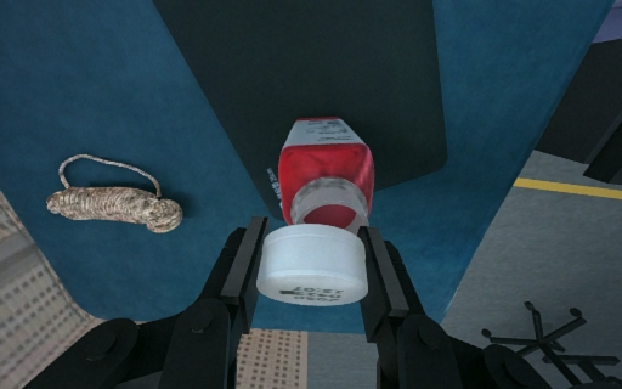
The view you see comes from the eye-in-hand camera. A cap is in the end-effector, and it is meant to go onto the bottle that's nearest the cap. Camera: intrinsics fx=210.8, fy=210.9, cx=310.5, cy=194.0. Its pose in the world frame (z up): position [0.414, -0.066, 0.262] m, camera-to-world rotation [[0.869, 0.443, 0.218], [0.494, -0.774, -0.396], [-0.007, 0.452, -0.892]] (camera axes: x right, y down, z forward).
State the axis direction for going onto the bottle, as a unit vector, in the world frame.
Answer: [0.00, 0.00, -1.00]

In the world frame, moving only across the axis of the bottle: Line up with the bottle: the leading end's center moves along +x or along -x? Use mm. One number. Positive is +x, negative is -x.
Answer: 7.5

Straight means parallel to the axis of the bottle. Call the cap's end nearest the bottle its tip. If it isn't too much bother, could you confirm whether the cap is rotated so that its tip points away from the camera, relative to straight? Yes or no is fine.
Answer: No

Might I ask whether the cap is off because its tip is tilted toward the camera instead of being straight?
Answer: Yes

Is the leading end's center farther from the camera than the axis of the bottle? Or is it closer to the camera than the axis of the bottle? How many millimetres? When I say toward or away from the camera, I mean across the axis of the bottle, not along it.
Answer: closer, 1.0 mm

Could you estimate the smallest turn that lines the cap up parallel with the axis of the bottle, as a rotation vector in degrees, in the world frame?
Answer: [-22, -10, 0]

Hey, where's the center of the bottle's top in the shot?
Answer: [332, 233]

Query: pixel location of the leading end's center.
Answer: [313, 249]

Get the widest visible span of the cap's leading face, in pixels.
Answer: 101 px

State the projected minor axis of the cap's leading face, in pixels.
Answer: 44 px

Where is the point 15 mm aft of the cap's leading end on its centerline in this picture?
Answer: [311, 288]

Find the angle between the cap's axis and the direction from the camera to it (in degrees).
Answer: 65.5°

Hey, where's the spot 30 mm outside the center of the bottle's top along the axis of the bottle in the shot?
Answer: [339, 290]

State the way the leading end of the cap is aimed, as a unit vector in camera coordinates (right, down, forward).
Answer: [0.05, -0.78, 0.63]

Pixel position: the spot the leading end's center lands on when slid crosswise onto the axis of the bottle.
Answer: [334, 249]
